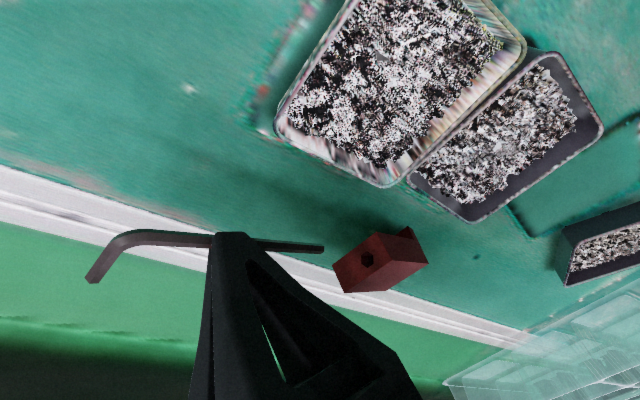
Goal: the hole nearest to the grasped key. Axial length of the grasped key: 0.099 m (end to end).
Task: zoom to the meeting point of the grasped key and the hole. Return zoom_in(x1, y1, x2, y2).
zoom_in(240, 170, 390, 320)
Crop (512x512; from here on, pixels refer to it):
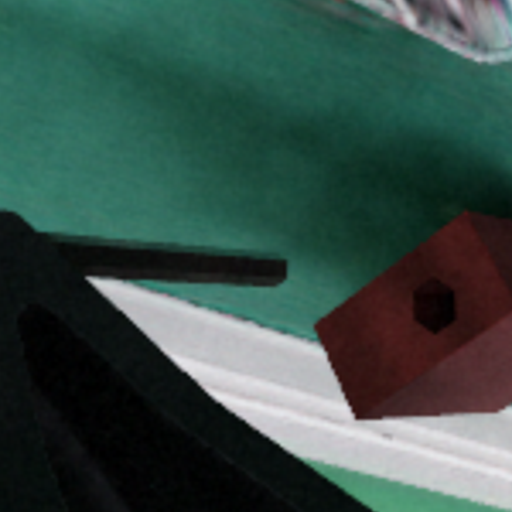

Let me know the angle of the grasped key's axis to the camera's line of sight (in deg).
39.5°

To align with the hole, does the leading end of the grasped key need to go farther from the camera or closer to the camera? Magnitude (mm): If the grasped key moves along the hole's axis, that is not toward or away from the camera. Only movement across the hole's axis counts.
Closer, 9.0 mm

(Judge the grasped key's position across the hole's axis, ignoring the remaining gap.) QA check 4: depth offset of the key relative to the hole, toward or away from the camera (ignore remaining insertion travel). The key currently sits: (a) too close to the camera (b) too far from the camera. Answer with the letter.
b

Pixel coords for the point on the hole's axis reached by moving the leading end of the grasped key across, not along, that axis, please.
(319, 295)

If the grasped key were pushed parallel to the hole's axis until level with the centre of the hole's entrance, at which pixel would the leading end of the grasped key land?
(392, 282)

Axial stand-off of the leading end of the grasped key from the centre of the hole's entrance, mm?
32.5 mm

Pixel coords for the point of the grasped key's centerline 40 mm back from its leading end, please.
(79, 256)

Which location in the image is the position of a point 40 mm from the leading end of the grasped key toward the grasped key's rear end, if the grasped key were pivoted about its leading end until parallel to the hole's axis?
(78, 248)

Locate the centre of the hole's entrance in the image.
(434, 305)

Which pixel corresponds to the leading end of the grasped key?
(276, 269)

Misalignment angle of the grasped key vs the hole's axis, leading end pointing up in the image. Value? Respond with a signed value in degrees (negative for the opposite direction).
1.5
